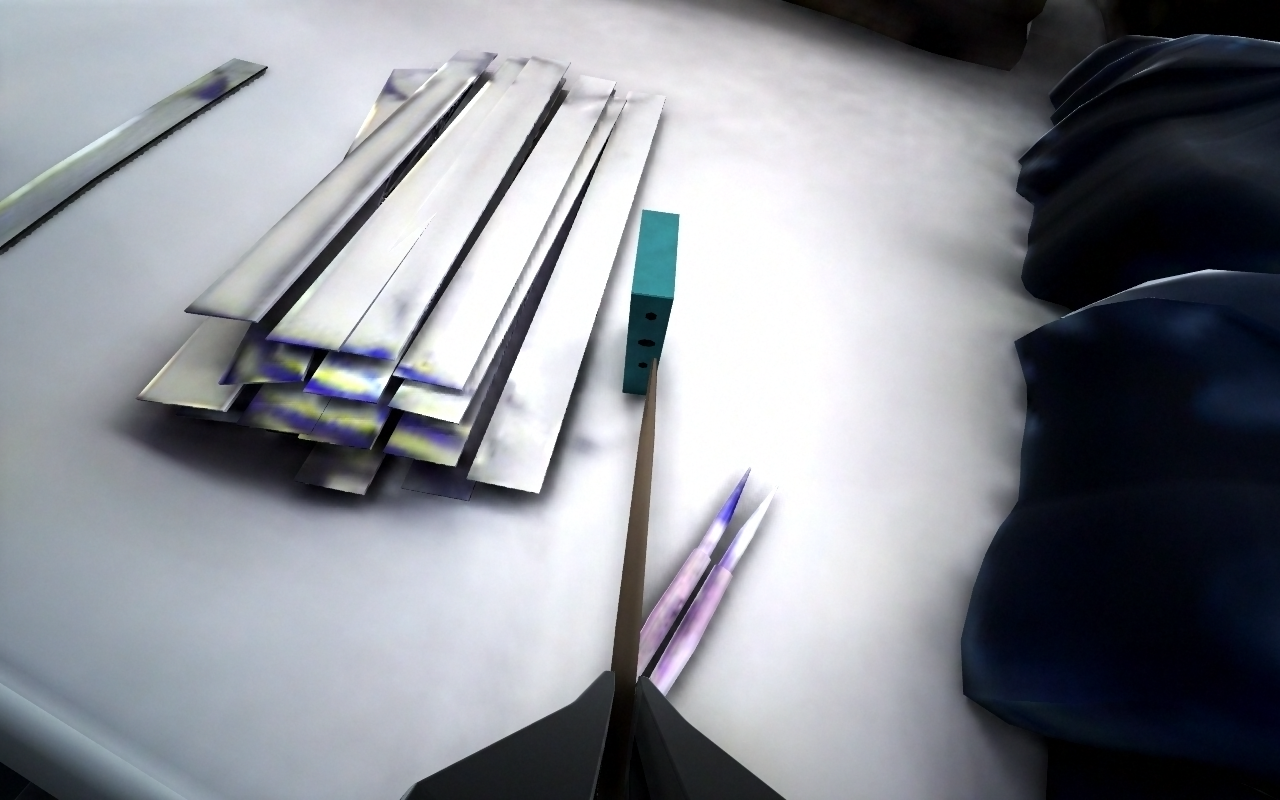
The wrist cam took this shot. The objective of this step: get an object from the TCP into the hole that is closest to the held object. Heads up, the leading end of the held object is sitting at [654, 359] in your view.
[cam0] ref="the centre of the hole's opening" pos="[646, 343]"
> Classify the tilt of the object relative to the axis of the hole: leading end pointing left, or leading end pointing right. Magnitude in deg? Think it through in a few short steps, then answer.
Leading end at [654, 359]
50 mm back along its center line: [642, 479]
If it were straight, that would be at [644, 479]
The difference has a component of 1.2 px left
At about 2.89 px/mm, that's 1.2 / 2.89 = 0.4 mm
Its rear end leans asin(0.4 / 50) = 0° that way
So: 0°

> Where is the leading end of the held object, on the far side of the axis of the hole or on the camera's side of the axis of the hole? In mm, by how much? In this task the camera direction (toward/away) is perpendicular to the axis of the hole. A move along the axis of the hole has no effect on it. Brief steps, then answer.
Leading end at [654, 359], hole at [646, 343]
Gap along the axis ≈ 5.5 mm
Pushed straight in, it lands at [655, 349]
Its miss has a component of 5.1 px away from the camera
Scale that way ≈ 1.46 px/mm
Offset = 5.1 / 1.46 = 3.5 mm
So: Far side, 3.5 mm

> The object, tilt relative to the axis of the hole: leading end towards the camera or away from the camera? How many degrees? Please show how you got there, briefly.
If it were straight, the object would be seen about 56° from end-on
It's seen about 56° from end-on
Its rear end leans 56 - 56 = 0°
So: 0°

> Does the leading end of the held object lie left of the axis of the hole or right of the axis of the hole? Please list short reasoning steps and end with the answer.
Leading end at [654, 359], hole at [646, 343]
Gap along the axis ≈ 5.5 mm
Pushed straight in, it lands at [655, 349]
Its miss has a component of 9.4 px right
Scale that way ≈ 2.44 px/mm
Offset = 9.4 / 2.44 = 3.9 mm
So: Right

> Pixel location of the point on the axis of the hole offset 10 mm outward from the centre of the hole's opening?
[644, 363]

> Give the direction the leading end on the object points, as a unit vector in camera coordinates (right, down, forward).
[0.10, -0.88, 0.47]

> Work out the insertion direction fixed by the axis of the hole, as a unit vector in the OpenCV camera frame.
[0.09, -0.87, 0.48]
